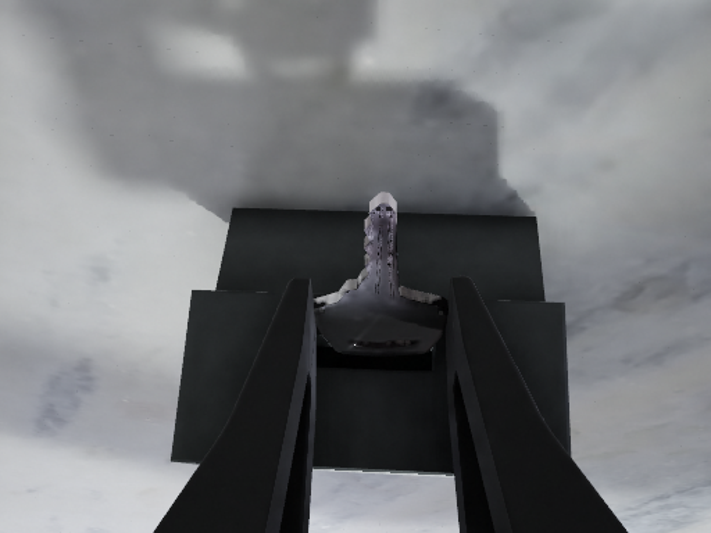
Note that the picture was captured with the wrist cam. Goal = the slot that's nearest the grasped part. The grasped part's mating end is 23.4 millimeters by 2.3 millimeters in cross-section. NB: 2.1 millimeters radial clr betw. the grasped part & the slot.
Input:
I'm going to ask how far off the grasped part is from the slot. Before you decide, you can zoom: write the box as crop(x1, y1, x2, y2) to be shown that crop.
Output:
crop(230, 180, 510, 460)
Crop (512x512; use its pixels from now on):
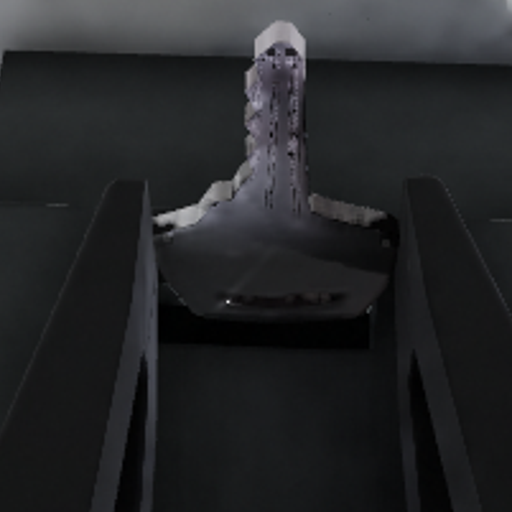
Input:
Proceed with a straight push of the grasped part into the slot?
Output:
Not yet. Tilt the grasped part's back end 16.9° down in the image, pivoting on its leading end. Shift the grasped part 3.1 mm left. Then guide it straight in.
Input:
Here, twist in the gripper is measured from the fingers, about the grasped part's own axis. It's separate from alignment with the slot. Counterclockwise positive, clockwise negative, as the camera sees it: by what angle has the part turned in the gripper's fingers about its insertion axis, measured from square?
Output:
-1.7°
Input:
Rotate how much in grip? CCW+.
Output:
+1.7°
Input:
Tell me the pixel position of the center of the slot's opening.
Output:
(246, 316)
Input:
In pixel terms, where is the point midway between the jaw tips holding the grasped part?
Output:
(274, 212)
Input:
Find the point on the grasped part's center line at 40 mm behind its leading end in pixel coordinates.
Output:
(280, 80)
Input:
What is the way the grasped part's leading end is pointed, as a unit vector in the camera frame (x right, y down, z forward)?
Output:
[0.02, 0.57, 0.82]
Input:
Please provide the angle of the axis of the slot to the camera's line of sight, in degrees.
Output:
10.7°
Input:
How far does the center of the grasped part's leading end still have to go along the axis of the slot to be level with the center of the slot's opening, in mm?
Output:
Hard to tell from nearly end-on: probably 0 to 9 mm. A side view would help.
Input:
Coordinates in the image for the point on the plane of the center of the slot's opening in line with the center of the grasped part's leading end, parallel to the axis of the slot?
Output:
(275, 317)
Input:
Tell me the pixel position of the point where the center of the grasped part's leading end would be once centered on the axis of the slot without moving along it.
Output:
(246, 313)
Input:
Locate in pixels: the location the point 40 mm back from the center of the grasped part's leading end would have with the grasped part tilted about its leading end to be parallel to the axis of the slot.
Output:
(267, 216)
